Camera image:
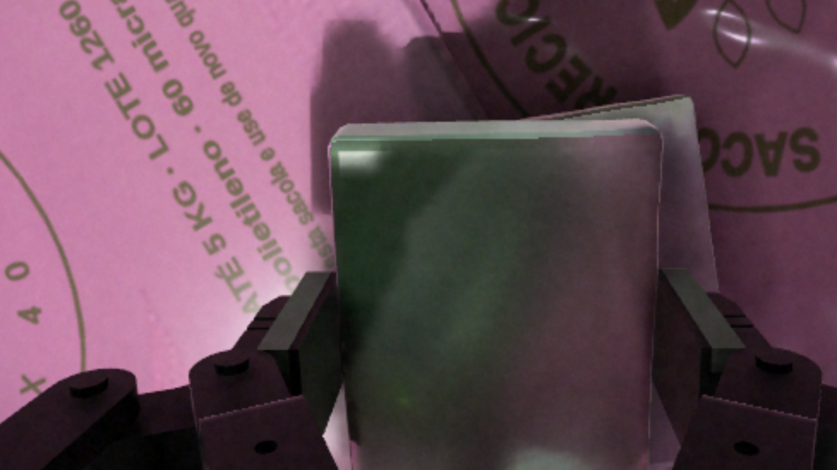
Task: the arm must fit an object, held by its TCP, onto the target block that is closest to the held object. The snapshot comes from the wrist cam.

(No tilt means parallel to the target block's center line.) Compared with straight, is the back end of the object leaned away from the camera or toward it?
Away from the camera
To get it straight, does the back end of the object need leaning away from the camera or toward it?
Toward the camera
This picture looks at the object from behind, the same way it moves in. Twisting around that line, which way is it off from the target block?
Clockwise.
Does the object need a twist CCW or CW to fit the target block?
It needs an 8.1° twist CCW.
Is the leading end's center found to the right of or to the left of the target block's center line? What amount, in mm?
19 mm left
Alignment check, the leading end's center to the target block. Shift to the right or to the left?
Right
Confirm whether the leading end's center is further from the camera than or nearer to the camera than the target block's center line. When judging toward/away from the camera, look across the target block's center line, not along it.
Nearer
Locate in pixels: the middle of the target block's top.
(590, 300)
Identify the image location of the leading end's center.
(494, 290)
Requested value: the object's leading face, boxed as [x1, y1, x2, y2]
[338, 116, 647, 442]
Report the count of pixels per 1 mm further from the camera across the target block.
4.6
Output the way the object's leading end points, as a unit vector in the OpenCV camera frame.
[0.05, -0.25, 0.97]
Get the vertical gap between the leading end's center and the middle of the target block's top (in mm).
8
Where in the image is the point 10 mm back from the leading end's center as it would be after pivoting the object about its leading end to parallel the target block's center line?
(495, 304)
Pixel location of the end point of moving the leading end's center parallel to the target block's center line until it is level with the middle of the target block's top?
(494, 280)
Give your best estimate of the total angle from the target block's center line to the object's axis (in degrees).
9.4
